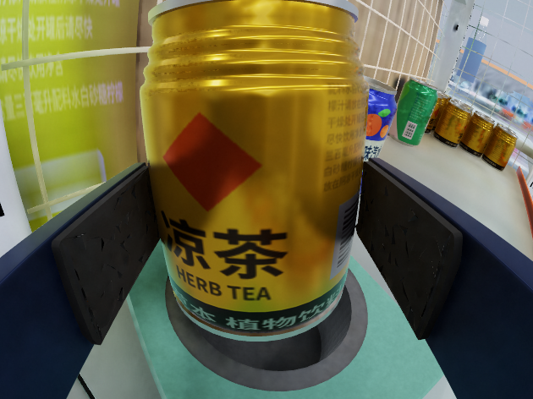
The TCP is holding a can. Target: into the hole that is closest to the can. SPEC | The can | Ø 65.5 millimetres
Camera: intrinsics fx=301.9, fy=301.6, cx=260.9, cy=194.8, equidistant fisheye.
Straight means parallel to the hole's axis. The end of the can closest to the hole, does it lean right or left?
It leans right.

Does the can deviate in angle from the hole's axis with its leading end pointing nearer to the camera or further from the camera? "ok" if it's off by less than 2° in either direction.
Nearer

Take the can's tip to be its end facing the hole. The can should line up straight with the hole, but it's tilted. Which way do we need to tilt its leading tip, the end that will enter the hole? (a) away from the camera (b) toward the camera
a

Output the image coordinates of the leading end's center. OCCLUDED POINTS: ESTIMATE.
(258, 274)

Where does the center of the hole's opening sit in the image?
(271, 291)

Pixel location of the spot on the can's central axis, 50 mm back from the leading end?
(255, 145)

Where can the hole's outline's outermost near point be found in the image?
(248, 366)

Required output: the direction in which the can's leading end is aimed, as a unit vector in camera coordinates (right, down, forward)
[0.01, 0.91, 0.41]

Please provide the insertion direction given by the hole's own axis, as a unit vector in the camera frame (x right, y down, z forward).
[-0.19, 0.81, 0.56]

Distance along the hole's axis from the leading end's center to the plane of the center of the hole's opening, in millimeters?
10 mm

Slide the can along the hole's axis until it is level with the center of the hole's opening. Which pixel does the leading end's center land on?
(253, 289)

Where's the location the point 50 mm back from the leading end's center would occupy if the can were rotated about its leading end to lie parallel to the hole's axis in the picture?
(291, 159)

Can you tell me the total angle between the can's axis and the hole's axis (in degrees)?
16°
